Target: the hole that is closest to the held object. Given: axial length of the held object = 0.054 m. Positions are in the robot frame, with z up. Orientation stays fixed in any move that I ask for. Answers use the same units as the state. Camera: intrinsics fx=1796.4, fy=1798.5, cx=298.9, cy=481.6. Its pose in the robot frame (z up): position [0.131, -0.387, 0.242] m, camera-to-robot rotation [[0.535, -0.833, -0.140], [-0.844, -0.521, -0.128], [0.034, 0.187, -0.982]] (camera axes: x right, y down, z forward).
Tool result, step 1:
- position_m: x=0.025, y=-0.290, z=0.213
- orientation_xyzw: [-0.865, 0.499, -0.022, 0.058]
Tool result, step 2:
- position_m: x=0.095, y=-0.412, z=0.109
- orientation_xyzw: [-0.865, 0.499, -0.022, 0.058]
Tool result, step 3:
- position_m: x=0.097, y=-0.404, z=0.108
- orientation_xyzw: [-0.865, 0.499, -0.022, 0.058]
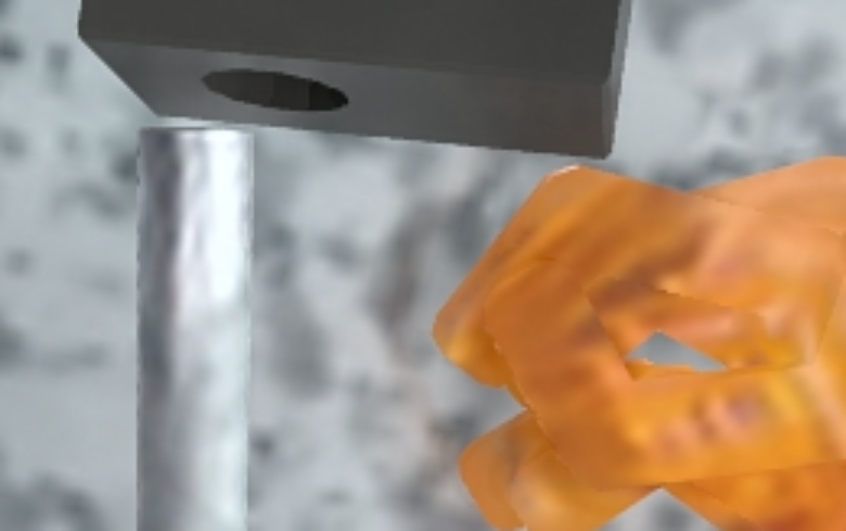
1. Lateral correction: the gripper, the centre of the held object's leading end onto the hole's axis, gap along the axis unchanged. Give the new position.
x=0.099, y=-0.409, z=0.108

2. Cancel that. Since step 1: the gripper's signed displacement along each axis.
x=0.072, y=-0.114, z=-0.105
